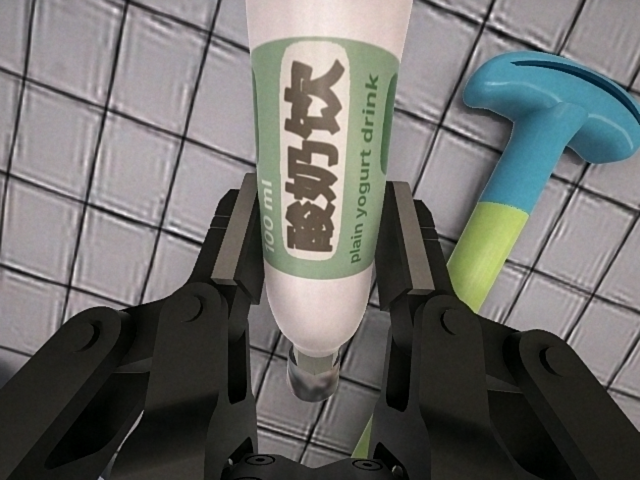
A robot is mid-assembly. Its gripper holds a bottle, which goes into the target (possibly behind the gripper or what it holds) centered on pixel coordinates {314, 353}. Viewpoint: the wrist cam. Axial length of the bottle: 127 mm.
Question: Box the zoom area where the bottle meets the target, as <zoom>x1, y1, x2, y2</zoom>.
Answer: <zoom>180, 230, 410, 460</zoom>
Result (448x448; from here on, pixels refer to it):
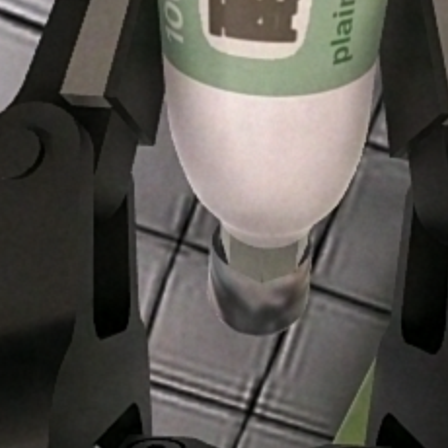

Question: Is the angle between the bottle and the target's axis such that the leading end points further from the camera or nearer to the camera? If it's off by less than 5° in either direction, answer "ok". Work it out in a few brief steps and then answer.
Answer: If it were straight, the bottle would be seen about 54° from end-on
It's seen about 38° from end-on
Its rear end leans 54 - 38 = 16° nearer to the camera, so its leading end points further from the camera
So: Further

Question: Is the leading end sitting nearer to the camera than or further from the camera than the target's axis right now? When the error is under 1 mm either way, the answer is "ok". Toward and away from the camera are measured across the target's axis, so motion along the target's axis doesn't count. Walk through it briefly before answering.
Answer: Leading end at (264, 241), target at (261, 239)
Gap along the axis ≈ 3.8 mm
Pushed straight in, it lands at (263, 255)
Its miss has a component of 15.8 px nearer to the camera
Scale that way ≈ 2.8 px/mm
Offset = 15.8 / 2.8 = 5.6 mm
So: Nearer

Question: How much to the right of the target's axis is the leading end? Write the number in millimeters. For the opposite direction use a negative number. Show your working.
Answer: Leading end at (264, 241), target at (261, 239)
Gap along the axis ≈ 3.8 mm
Pushed straight in, it lands at (263, 255)
Its miss has a component of 2.3 px to the right
Scale that way ≈ 4.15 px/mm
Offset = 2.3 / 4.15 = 0.6 mm
So: 0.6
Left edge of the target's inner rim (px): (218, 237)
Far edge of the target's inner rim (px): (263, 213)
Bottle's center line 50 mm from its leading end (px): (273, 53)
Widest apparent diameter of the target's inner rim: 87 px
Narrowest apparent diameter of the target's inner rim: 57 px
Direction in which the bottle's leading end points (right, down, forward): [-0.04, 0.91, 0.42]
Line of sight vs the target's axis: 54°
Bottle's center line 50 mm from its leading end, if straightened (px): (276, 29)
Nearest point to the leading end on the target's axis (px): (262, 225)
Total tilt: 17°
